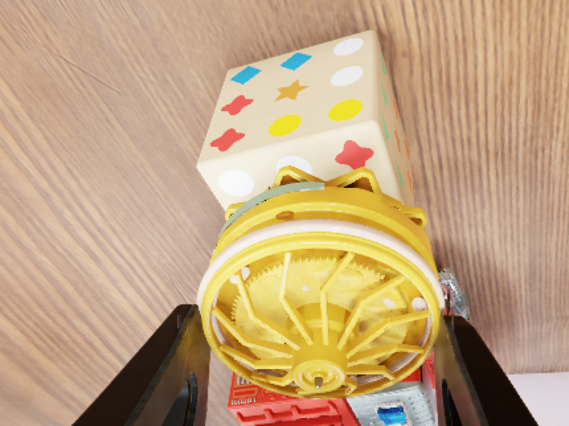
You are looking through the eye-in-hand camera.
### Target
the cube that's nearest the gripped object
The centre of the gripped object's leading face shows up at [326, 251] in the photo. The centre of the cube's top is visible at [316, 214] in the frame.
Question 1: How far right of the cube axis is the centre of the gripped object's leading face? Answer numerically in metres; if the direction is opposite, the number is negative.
0.003

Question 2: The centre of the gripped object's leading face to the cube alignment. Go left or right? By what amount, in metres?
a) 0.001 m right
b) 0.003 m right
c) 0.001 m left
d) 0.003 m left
d

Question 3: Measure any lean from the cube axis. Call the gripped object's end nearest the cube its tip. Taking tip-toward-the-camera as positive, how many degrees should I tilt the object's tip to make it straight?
6.5 degrees

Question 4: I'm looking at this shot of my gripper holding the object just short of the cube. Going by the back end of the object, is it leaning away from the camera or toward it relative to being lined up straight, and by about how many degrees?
Toward the camera, 6.5°

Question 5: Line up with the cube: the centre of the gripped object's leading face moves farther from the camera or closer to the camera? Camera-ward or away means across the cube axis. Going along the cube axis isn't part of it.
farther
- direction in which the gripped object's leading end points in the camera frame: [-0.01, -0.65, 0.76]
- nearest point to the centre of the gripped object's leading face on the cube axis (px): [310, 280]
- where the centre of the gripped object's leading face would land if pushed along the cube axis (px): [330, 185]
